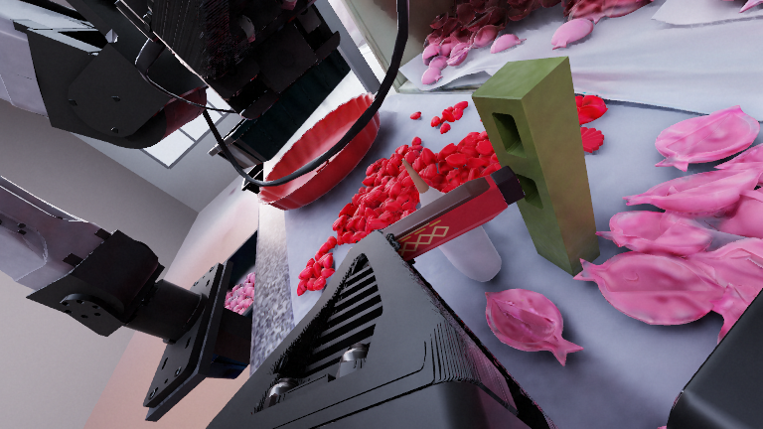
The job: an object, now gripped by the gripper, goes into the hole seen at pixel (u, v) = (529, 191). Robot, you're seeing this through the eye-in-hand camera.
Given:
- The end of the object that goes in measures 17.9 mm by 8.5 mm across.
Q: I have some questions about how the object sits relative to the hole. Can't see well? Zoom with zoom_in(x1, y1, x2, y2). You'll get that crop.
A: zoom_in(370, 90, 610, 330)
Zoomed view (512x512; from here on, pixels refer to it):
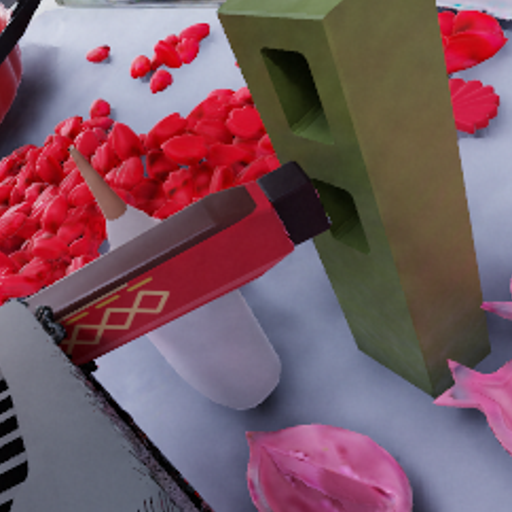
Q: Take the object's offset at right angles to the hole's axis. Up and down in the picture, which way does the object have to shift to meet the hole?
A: Down
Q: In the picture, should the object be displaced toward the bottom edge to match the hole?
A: Yes
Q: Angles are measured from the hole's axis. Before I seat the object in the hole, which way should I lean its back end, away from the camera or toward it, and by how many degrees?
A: Toward the camera, by 16 degrees.
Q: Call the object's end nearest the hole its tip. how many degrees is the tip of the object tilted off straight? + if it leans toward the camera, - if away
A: +16°
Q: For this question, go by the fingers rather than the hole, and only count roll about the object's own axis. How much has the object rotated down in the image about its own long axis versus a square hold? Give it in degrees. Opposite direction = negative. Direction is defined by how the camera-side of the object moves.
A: 9
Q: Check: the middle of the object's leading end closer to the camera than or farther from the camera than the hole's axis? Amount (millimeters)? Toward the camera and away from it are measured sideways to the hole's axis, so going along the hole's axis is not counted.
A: 11.4 mm closer
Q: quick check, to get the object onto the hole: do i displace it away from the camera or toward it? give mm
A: away from the camera, 11.4 mm
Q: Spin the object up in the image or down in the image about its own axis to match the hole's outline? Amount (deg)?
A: 2 degrees up
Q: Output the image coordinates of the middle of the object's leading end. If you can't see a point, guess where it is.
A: (314, 193)
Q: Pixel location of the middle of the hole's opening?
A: (341, 217)
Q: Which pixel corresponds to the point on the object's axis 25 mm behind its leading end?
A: (184, 262)
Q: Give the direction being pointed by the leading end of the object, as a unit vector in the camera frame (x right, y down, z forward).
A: [0.80, -0.48, -0.36]
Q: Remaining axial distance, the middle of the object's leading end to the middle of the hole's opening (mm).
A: 4.9 mm
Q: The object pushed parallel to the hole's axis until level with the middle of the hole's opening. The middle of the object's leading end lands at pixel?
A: (335, 174)
